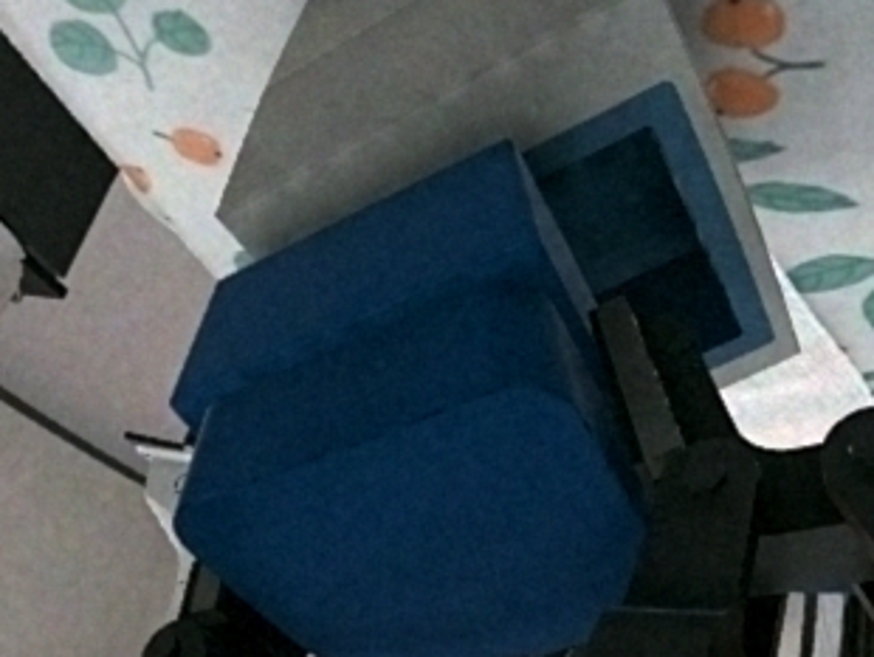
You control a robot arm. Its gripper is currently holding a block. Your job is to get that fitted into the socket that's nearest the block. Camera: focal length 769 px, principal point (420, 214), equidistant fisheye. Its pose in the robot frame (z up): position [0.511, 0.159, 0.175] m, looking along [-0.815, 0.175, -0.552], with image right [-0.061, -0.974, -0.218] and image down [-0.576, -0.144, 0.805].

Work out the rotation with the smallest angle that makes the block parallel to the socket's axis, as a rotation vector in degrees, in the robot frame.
[0, -7, -2]

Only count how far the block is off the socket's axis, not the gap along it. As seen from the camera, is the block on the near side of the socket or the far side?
near

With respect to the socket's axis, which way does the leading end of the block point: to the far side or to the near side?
far side

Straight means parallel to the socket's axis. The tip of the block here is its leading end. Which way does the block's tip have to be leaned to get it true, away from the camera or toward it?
Toward

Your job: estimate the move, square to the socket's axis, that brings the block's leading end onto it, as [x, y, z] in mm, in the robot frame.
[-3.9, -28.4, -5.7]

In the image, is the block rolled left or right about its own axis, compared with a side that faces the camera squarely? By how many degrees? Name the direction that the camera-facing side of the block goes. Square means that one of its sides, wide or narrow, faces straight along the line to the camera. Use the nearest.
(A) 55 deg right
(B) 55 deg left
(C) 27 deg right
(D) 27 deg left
D

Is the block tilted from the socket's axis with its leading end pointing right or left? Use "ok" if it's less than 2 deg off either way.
ok

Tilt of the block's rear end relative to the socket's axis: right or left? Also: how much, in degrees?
right, 1 deg

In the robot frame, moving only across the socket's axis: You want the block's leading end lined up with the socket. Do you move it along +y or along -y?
-y

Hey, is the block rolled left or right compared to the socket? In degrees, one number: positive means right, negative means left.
3

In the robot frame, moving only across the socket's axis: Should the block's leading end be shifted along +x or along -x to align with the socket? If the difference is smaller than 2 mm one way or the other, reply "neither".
-x

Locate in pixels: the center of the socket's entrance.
(569, 305)

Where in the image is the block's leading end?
(434, 334)

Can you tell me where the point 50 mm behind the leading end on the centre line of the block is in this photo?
(438, 532)

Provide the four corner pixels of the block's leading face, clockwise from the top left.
(214, 279), (509, 133), (633, 378), (377, 479)

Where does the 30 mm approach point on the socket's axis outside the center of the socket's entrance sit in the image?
(592, 411)

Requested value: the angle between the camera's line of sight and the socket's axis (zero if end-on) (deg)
43 deg

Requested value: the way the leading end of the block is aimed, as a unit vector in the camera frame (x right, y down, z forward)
[0.00, -0.46, 0.89]

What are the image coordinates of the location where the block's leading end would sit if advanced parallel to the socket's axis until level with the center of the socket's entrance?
(433, 298)

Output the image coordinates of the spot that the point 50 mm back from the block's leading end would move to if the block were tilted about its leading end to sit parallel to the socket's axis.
(439, 554)
